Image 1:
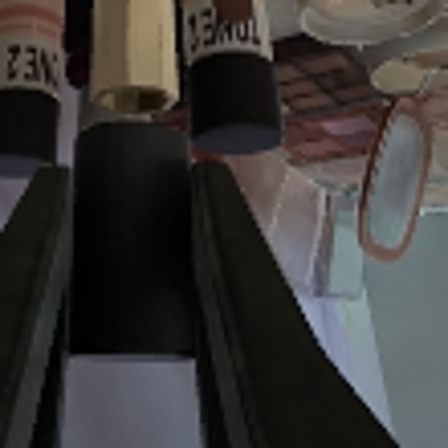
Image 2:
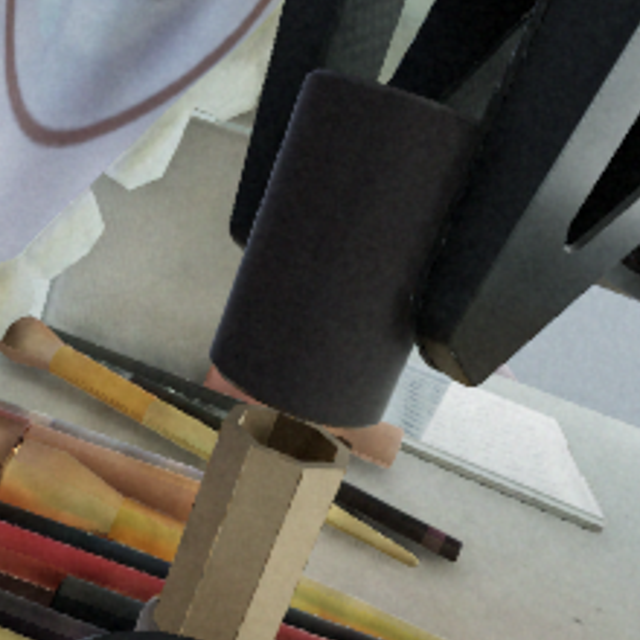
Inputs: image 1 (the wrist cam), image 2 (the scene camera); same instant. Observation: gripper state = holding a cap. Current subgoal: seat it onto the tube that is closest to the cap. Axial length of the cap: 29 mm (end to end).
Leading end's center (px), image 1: (131, 138)
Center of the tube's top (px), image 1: (134, 101)
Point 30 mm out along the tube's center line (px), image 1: (138, 318)
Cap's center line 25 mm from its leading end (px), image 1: (132, 323)
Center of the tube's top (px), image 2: (289, 435)
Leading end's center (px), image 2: (293, 387)
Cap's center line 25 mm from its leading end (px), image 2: (388, 145)
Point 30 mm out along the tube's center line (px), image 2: (400, 154)
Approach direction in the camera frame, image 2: [-0.32, 0.90, 0.28]
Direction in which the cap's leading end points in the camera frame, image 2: [-0.33, 0.91, 0.27]
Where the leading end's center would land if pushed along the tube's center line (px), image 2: (275, 434)
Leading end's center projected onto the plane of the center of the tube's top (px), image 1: (131, 105)

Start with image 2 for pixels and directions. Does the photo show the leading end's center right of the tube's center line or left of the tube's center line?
Left

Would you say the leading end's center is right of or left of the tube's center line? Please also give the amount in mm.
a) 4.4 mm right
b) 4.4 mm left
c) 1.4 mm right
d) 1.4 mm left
d

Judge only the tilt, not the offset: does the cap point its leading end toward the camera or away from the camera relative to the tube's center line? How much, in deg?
Toward, 1°

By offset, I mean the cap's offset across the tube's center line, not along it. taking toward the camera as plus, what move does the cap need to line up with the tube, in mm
-1.3 mm
